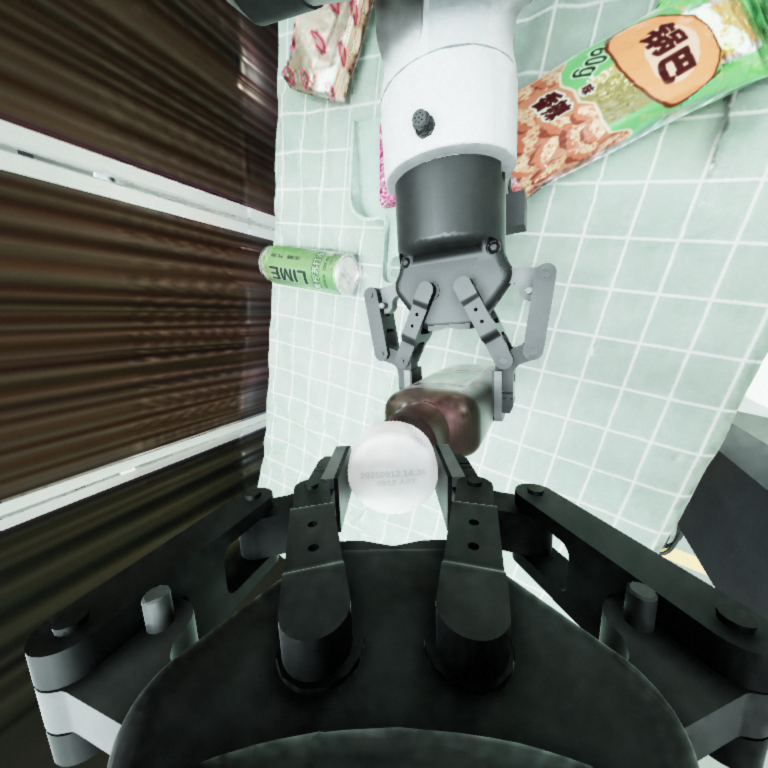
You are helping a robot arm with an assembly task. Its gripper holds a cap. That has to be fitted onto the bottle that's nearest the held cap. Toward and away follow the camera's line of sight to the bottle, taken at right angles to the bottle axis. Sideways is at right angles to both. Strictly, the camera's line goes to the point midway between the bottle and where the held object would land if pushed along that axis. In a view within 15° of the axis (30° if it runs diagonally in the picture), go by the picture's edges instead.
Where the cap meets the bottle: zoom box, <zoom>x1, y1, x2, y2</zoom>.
<zoom>330, 360, 500, 530</zoom>
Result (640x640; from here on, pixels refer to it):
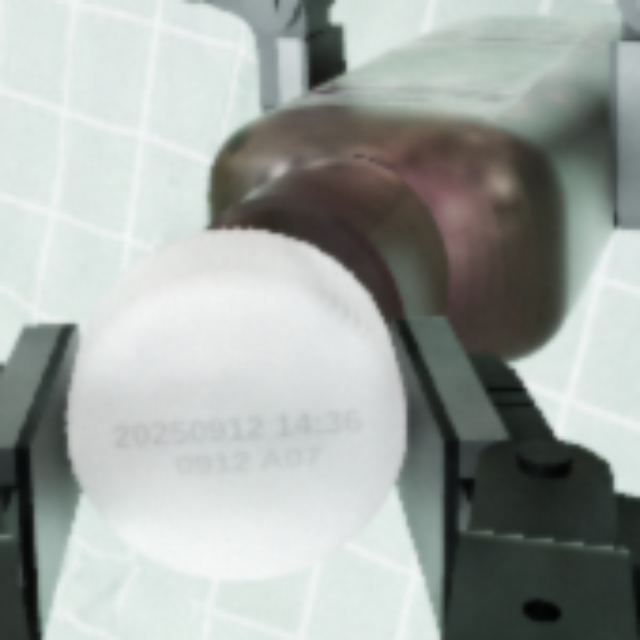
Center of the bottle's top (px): x=289, y=313
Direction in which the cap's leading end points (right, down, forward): [0.02, -0.26, 0.97]

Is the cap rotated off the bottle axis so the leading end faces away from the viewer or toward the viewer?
Away

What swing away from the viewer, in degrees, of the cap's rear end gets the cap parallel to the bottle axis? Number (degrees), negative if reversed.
+17
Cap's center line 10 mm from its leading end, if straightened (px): x=199, y=407
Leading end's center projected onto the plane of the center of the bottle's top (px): x=284, y=330
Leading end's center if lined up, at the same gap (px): x=239, y=356
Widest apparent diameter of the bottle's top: 249 px
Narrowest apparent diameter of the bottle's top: 203 px
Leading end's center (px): x=235, y=375

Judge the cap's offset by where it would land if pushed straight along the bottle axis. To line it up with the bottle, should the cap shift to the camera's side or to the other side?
the camera's side
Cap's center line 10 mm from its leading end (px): x=236, y=415

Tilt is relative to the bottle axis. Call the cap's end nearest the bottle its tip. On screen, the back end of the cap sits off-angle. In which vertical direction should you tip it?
Up

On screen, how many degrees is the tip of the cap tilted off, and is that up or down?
21°, up
